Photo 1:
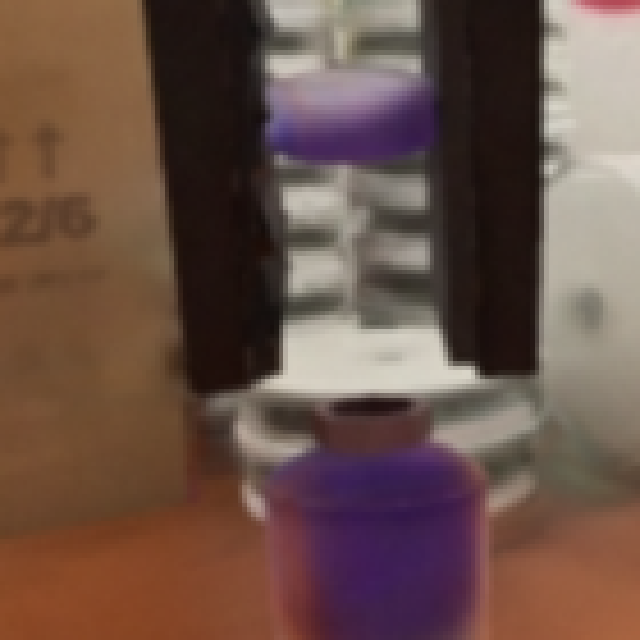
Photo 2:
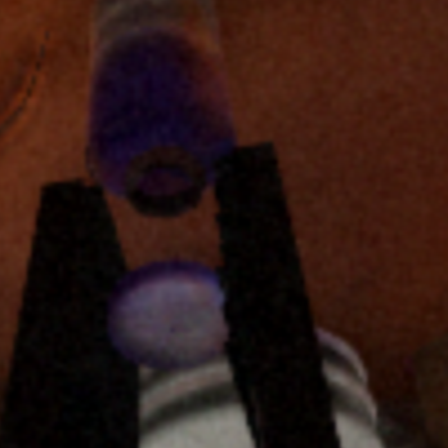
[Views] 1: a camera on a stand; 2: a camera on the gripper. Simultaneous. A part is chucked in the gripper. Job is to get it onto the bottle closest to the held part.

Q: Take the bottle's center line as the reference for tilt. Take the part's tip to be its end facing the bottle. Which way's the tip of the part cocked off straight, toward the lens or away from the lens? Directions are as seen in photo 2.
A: Away

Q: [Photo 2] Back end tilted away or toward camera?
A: toward

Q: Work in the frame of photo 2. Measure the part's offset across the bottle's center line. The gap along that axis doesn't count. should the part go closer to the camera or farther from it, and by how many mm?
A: farther from the camera, 6.5 mm

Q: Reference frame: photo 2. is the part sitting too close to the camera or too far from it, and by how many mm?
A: too close to the camera, 6.5 mm
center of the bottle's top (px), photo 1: [372, 406]
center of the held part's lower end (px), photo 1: [351, 146]
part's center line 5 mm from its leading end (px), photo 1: [349, 100]
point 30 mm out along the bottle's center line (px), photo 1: [358, 140]
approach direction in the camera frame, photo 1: [0.06, 1.00, 0.08]
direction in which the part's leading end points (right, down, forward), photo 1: [0.08, 0.95, 0.30]
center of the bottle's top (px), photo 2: [164, 190]
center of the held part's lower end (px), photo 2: [171, 300]
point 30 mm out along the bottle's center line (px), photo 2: [175, 330]
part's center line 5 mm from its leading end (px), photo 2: [171, 321]
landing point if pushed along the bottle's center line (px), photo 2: [160, 162]
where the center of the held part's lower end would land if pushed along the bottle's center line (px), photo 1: [366, 420]
